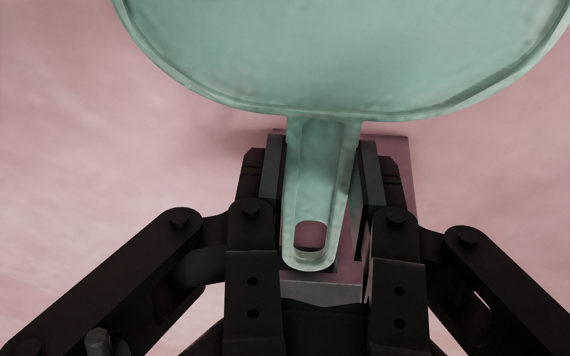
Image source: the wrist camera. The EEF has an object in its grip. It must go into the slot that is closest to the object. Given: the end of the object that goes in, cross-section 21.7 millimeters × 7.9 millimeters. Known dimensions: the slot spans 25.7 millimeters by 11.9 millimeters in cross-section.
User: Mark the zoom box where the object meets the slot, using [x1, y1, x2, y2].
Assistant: [220, 120, 420, 320]
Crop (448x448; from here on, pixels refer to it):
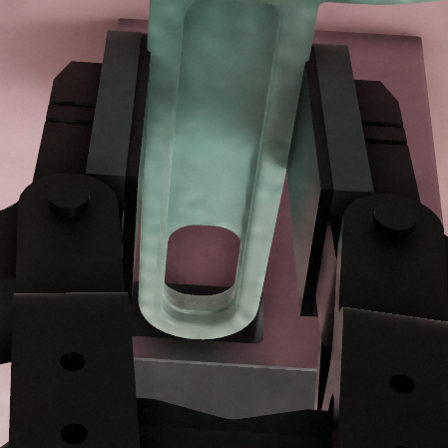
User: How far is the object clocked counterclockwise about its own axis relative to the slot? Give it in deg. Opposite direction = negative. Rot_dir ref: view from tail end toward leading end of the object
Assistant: 0
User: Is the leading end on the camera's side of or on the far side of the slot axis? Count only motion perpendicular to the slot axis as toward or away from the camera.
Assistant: Camera's side
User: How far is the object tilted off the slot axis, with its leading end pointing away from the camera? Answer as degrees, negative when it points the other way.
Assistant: -7
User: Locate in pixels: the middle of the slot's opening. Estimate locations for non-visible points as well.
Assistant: [195, 311]
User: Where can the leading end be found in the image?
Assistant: [194, 324]
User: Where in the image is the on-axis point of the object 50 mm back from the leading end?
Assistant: [217, 128]
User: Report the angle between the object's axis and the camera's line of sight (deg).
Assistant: 37°
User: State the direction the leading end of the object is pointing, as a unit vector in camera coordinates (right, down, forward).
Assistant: [-0.04, 0.72, 0.70]
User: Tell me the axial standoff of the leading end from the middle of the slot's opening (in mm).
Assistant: 3.4 mm
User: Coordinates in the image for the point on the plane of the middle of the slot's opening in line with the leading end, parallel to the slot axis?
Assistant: [193, 334]
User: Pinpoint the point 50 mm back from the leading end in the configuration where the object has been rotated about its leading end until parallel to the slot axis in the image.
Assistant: [215, 157]
